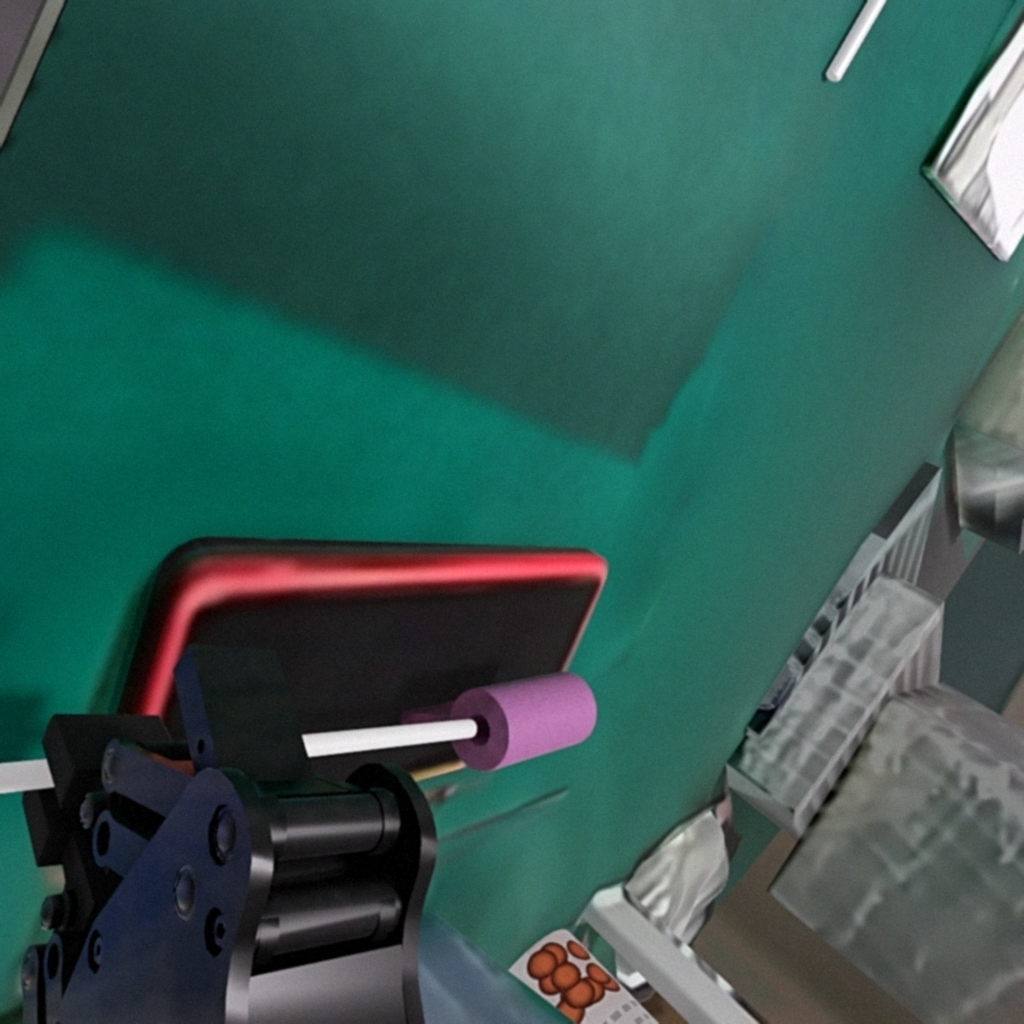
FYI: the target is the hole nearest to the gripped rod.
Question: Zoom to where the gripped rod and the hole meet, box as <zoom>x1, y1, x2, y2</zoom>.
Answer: <zoom>410, 680, 510, 780</zoom>
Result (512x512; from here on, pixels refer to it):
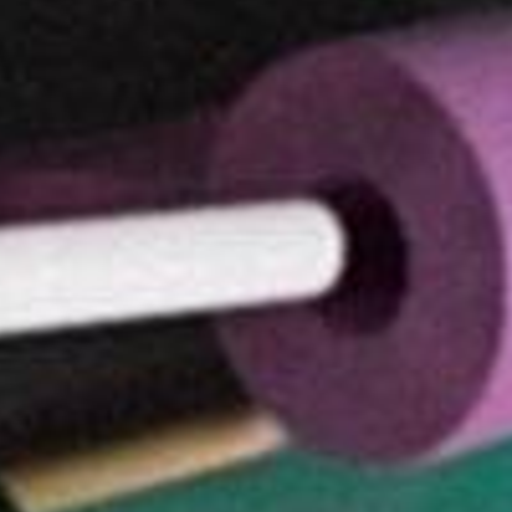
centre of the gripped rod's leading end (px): [315, 246]
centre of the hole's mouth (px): [349, 256]
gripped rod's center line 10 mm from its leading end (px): [185, 260]
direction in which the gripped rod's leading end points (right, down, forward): [0.63, 0.12, 0.77]
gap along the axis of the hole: 2.2 mm
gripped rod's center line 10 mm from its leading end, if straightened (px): [185, 279]
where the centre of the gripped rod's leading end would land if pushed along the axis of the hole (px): [342, 239]
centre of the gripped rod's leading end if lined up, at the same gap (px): [322, 263]
